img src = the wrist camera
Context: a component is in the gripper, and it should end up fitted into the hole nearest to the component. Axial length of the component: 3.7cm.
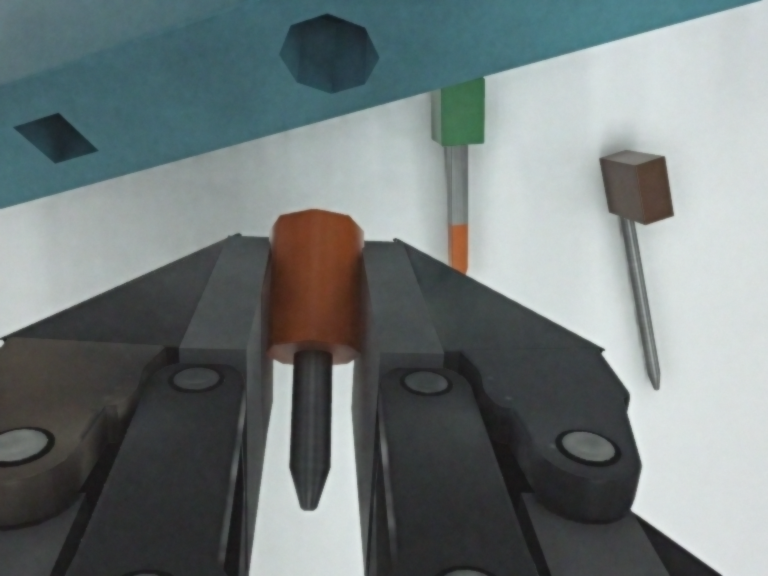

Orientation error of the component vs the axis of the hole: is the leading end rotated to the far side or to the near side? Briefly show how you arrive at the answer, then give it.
If it were straight, the component would be seen about 54° from end-on
It's seen about 64° from end-on
Its tail end leans 64 - 54 = 10° to the far side, so its leading end points to the near side
Final answer: near side
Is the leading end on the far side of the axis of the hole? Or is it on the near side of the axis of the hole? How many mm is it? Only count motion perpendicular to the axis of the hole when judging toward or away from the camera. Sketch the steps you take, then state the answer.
Leading end at (316, 229), hole at (329, 56)
Gap along the axis ≈ 28.6 mm
Pushed straight in, it lands at (328, 82)
Its miss has a component of 26.7 px to the far side
Scale that way ≈ 5.01 px/mm
Offset = 26.7 / 5.01 = 5.3 mm
Final answer: 5.3 mm to the far side
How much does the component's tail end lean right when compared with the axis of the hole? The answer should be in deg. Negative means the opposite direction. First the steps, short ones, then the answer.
Leading end at (316, 229)
30 mm back along its center line: (310, 450)
If it were straight, that would be at (300, 440)
The difference has a component of 11.2 px right
At about 8.45 px/mm, that's 11.2 / 8.45 = 1.3 mm
Its tail end leans asin(1.3 / 30) = 2° that way, so its leading end points left
Final answer: 2
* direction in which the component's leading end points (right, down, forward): [-0.01, -0.93, 0.36]
